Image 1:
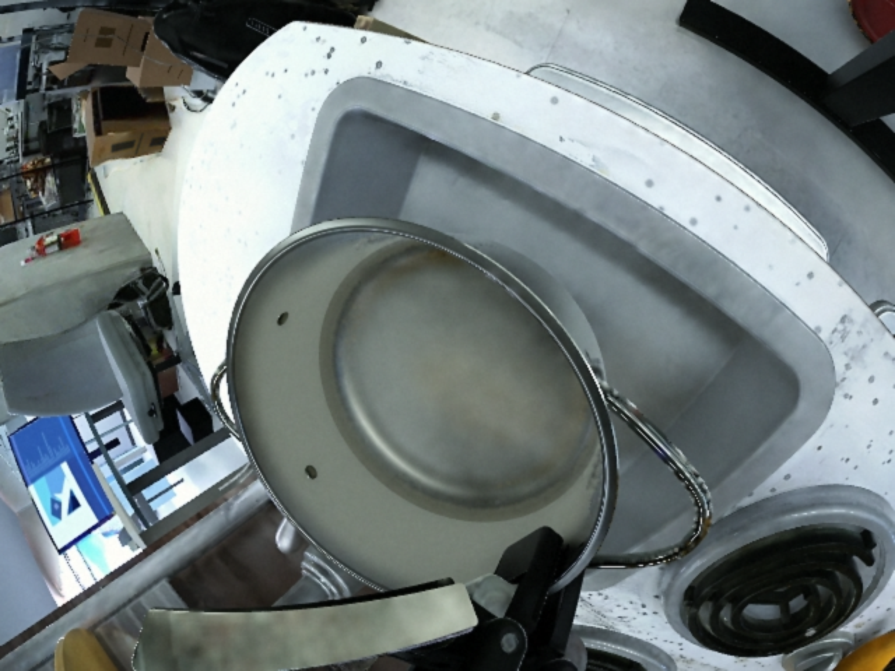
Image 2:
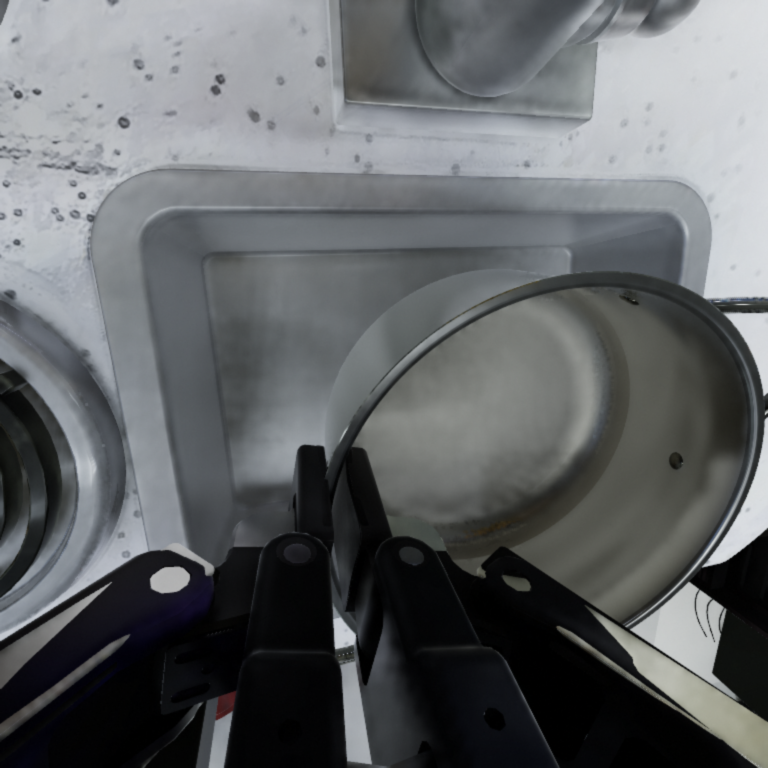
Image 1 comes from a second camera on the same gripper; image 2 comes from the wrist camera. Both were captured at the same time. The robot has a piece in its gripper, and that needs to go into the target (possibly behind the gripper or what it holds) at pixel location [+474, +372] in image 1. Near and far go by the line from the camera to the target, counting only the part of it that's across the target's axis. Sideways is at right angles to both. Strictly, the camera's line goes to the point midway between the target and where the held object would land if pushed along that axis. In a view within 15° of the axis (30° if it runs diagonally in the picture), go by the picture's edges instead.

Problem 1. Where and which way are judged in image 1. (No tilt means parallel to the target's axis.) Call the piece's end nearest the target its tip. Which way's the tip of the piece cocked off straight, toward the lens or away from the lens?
Away

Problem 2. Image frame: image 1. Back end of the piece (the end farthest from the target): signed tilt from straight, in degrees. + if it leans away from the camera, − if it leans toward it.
-8.4°

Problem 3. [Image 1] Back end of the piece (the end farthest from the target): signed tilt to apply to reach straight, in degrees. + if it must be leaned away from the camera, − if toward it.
8.4°

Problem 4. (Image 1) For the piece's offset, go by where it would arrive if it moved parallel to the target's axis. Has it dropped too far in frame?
No

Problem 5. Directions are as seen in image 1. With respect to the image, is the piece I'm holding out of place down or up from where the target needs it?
up

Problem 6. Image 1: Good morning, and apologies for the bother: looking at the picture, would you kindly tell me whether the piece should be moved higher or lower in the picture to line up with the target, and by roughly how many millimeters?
Lower, by 1.7 mm
